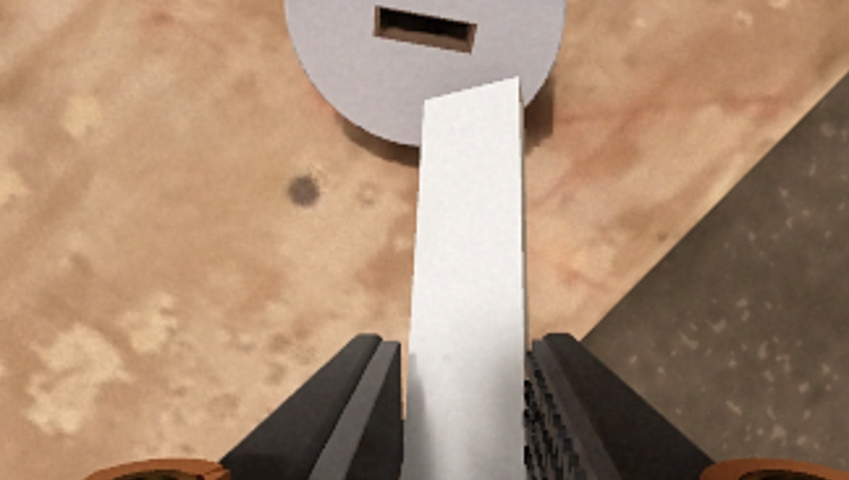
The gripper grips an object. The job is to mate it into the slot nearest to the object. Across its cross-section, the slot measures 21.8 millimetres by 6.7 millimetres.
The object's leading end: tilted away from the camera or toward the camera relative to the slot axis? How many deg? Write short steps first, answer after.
If it were straight, the object would be seen about 37° from end-on
It's seen about 38° from end-on
Its back end leans 38 - 37 = 1° away from the camera, so its leading end points toward the camera
Answer: 1° toward

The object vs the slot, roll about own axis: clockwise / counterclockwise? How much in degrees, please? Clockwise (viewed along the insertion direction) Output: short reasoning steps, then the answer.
Across its leading end, its midline runs from [428, 112] to [521, 88]
Matched to the slot, that would run from [426, 93] to [520, 108]
So it's rolled about 26° counterclockwise
Answer: 26° counterclockwise

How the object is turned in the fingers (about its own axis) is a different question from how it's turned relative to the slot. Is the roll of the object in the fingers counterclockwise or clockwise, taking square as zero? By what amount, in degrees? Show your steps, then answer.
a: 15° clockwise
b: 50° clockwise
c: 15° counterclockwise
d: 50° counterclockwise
Across its leading end, its midline runs from [428, 112] to [521, 88]
Square in the fingers, that would run from [426, 100] to [521, 100]
So it's rolled about 15° counterclockwise
Answer: c

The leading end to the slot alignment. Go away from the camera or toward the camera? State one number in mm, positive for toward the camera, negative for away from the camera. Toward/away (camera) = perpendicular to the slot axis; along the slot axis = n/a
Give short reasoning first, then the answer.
Leading end at [474, 100], slot at [424, 30]
Gap along the axis ≈ 26.8 mm
Pushed straight in, it lands at [476, 23]
Its miss has a component of 10.5 px toward the camera
Scale that way ≈ 4.25 px/mm
Offset = 10.5 / 4.25 = 2.5 mm
Answer: -2.5

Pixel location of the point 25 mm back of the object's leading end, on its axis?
[472, 186]

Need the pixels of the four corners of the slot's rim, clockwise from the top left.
[380, 7], [472, 24], [466, 51], [378, 35]
